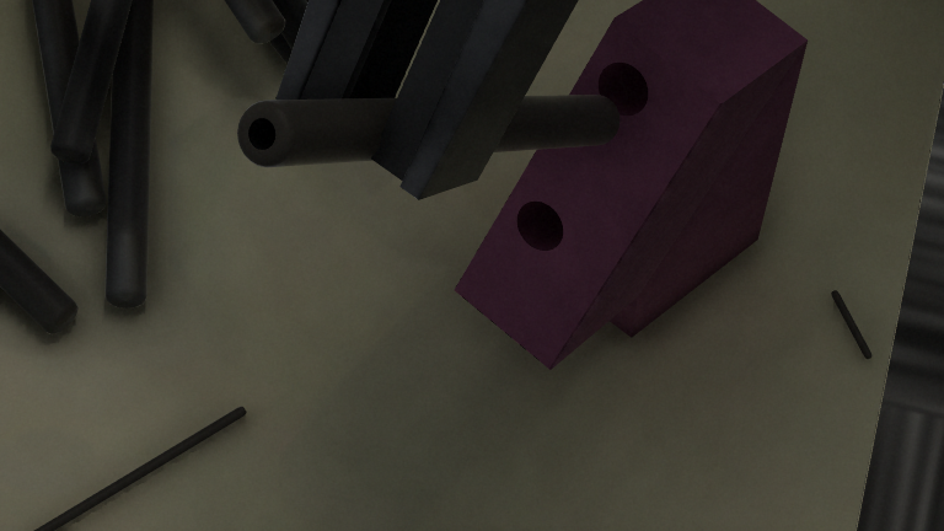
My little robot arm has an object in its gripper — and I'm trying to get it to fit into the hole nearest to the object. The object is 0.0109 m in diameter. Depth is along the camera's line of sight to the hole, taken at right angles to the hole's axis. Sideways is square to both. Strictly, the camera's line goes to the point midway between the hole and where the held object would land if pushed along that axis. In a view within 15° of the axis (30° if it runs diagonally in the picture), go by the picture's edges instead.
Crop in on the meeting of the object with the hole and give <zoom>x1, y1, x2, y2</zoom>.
<zoom>490, 40, 720, 270</zoom>
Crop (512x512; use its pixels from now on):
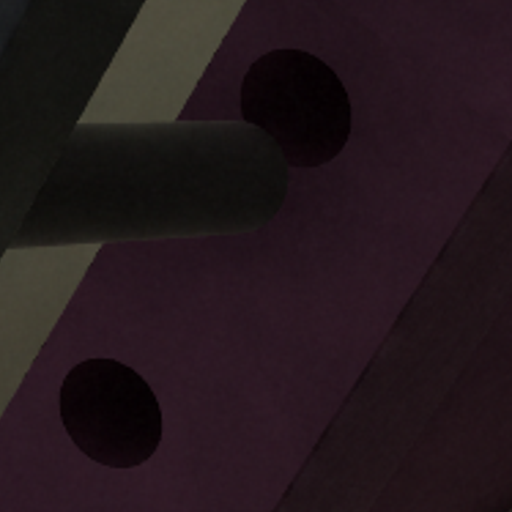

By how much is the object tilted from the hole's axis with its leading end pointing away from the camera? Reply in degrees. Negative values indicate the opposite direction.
14.3

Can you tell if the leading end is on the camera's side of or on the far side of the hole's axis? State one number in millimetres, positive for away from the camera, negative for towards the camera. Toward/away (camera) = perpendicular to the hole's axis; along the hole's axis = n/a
-0.5
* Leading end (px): (242, 177)
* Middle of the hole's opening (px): (295, 108)
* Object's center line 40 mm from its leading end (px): (66, 184)
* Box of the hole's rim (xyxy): [240, 48, 351, 168]
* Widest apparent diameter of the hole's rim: 126 px
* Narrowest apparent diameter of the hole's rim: 105 px
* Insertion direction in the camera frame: [0.51, -0.37, 0.77]
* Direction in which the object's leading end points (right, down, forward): [0.45, -0.07, 0.89]
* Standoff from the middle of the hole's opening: 15.1 mm
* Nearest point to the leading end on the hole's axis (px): (223, 156)
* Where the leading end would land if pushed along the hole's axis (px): (314, 128)
